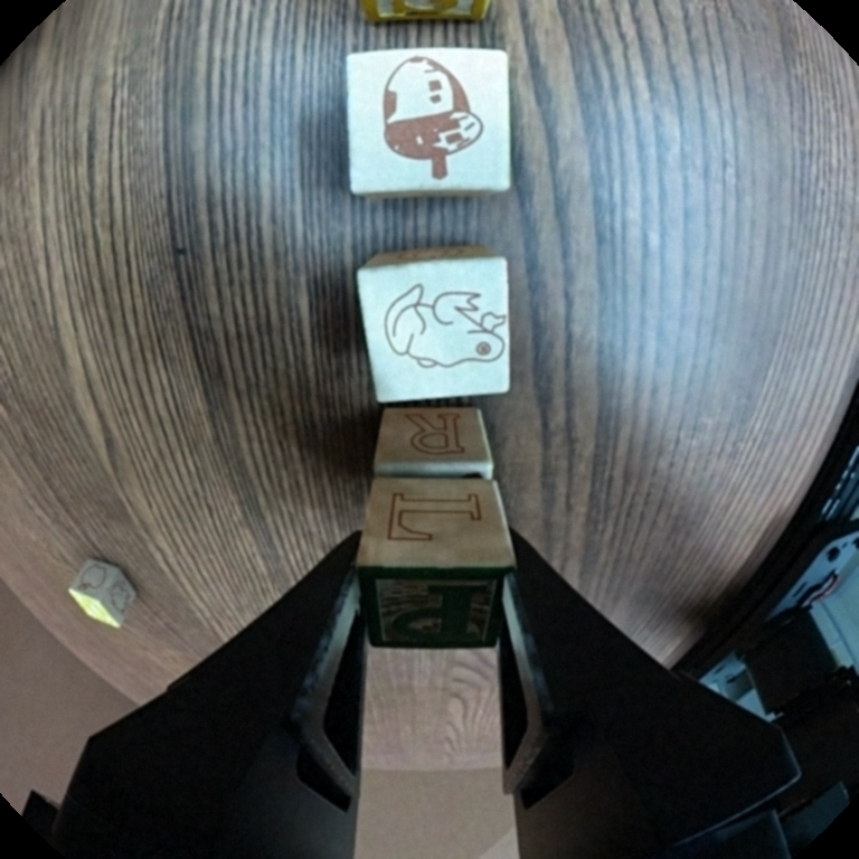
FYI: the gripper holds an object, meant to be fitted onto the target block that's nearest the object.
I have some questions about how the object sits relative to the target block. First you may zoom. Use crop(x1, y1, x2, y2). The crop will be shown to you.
crop(310, 420, 560, 670)
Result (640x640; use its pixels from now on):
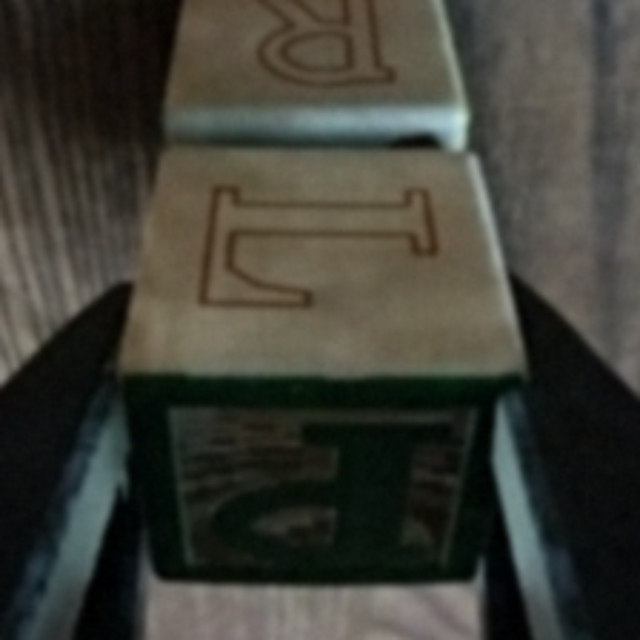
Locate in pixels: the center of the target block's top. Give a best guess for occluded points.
(314, 229)
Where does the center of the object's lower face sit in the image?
(316, 264)
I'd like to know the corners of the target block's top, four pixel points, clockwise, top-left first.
(157, 114), (471, 113), (445, 321), (183, 322)
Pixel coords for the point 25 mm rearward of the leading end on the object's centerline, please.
(319, 455)
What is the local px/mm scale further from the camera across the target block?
6.9
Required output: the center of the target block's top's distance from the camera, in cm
10.3 cm
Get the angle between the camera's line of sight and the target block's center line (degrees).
44°
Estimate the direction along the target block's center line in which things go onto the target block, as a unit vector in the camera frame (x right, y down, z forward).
[0.00, -0.53, 0.85]
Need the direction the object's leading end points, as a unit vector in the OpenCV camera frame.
[0.00, -0.45, 0.89]
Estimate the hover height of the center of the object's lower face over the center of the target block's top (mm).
3.2 mm
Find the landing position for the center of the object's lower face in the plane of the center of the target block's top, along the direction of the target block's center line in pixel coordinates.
(316, 241)
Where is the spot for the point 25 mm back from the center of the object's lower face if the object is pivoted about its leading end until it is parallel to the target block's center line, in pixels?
(319, 470)
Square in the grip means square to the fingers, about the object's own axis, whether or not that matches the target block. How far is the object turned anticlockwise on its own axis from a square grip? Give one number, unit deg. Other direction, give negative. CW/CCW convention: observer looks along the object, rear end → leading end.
-2
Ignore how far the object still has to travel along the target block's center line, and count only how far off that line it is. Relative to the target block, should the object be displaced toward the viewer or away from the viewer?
Toward the viewer
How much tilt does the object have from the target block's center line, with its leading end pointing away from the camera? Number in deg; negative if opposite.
5
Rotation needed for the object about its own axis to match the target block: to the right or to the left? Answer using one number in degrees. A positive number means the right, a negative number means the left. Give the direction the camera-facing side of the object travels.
-1
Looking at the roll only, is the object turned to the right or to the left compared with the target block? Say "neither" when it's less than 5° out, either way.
neither
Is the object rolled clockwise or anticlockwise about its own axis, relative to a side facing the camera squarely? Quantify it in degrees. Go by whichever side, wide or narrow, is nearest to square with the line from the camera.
Clockwise, 2°
